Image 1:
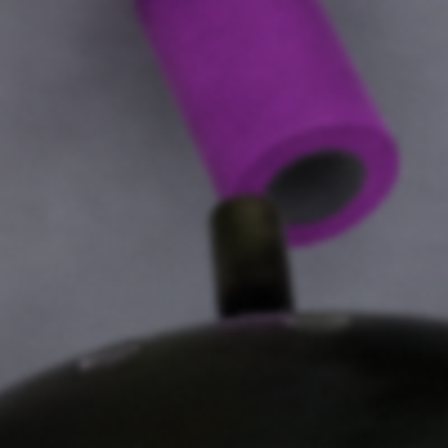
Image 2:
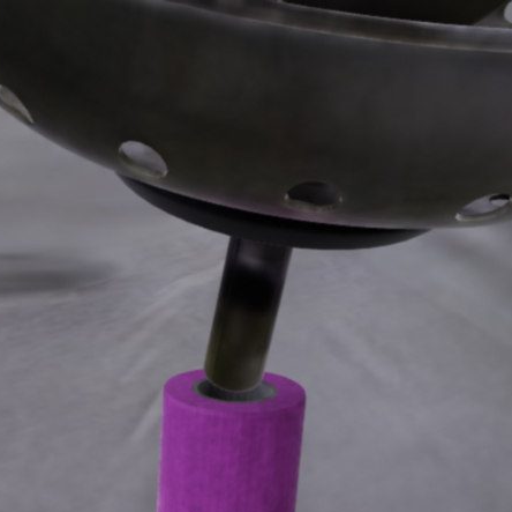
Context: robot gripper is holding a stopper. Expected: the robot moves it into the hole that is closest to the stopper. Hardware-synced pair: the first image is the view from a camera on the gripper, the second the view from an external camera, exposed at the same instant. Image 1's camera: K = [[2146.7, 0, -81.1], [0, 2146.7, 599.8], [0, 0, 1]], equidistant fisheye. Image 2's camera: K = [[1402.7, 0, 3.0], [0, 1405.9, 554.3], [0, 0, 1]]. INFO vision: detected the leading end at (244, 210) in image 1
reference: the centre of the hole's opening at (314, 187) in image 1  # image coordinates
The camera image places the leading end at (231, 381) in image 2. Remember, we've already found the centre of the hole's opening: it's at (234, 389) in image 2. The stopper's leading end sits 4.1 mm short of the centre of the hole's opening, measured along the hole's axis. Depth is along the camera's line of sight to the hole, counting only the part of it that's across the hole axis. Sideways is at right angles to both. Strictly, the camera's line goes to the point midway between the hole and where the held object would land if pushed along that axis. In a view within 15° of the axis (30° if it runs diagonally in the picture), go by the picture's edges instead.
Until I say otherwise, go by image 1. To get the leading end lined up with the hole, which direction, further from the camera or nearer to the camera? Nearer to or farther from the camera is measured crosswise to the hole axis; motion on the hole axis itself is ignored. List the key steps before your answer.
Image 1: leading end at (244, 210), hole at (314, 187)
Image 2: leading end at (231, 381), hole at (234, 389)
Let g be the gap along the axis, d the offset away from image 1's camera, and s the offset to the right in image 1
s ≈ -6.6 mm
In image 1 it looks -0.8 mm out along the axis: 0.8 g + 0.6 d + 0.01 s = -0.8
In image 2 it looks -0.4 mm across the axis (right is positive): 0.73 d - 0.68 s = -0.4
Solving: g = 4.1 mm, d = -6.7 mm
Answer: Further
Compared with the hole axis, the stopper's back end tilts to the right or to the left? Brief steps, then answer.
Leading end at (244, 210)
20 mm back along its center line: (265, 399)
If it were straight, that would be at (323, 387)
The difference has a component of 56.8 px to the left
At about 12.01 px/mm, that's 56.8 / 12.01 = 4.7 mm
Its back end leans asin(4.7 / 20) = 14° that way, so its leading end points to the right
Answer: Left
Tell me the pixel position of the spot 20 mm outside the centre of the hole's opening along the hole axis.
(393, 356)
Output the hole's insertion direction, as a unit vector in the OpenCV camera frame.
[-0.24, -0.83, 0.50]
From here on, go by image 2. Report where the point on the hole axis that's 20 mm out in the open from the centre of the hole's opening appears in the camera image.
(246, 222)
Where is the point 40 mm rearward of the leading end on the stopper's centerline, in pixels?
(309, 22)
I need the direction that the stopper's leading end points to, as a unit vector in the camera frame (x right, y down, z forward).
[-0.09, 0.78, 0.62]
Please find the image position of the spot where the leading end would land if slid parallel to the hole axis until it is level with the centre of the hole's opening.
(228, 414)
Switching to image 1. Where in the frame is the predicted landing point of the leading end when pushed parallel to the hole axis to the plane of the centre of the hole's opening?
(229, 177)
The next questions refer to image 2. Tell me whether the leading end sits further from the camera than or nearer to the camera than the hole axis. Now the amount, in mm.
Nearer, 9.4 mm
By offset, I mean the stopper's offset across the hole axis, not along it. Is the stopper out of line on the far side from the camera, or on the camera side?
On the camera side, 9.4 mm.
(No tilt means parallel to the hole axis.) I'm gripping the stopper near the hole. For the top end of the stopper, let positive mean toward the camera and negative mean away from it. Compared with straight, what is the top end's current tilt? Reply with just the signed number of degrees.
12
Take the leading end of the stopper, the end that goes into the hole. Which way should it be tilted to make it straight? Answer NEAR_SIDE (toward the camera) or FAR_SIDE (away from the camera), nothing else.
NEAR_SIDE
